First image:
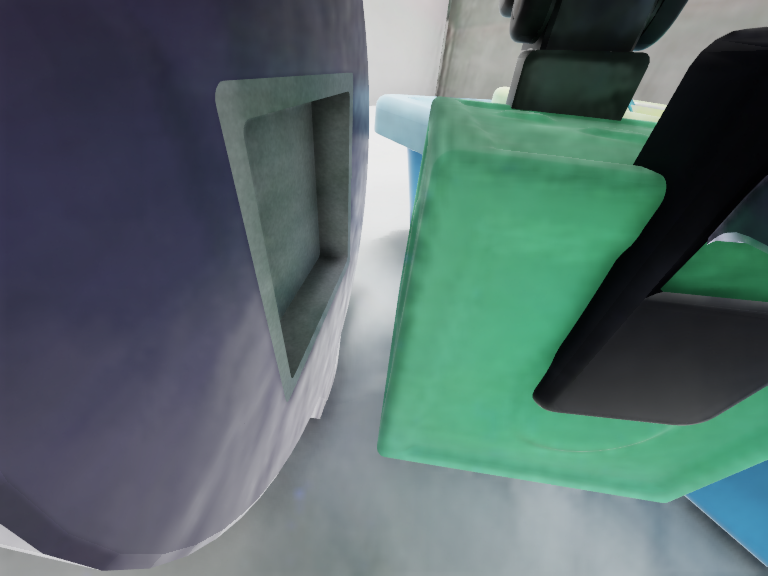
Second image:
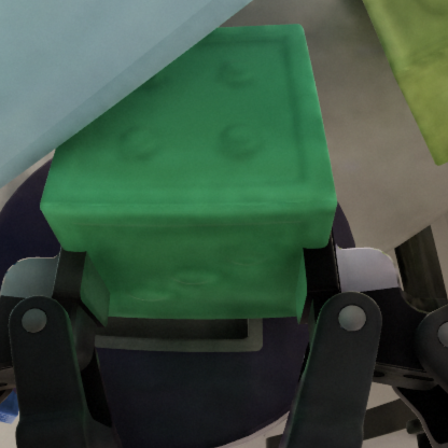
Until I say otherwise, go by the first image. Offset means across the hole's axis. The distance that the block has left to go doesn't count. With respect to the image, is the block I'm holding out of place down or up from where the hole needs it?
down
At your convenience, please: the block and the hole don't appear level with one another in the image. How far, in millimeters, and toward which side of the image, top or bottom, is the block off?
Toward the bottom, 5 mm
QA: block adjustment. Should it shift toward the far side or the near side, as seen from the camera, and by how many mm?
Far side, 16 mm
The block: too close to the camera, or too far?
Too close
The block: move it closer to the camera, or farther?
Farther
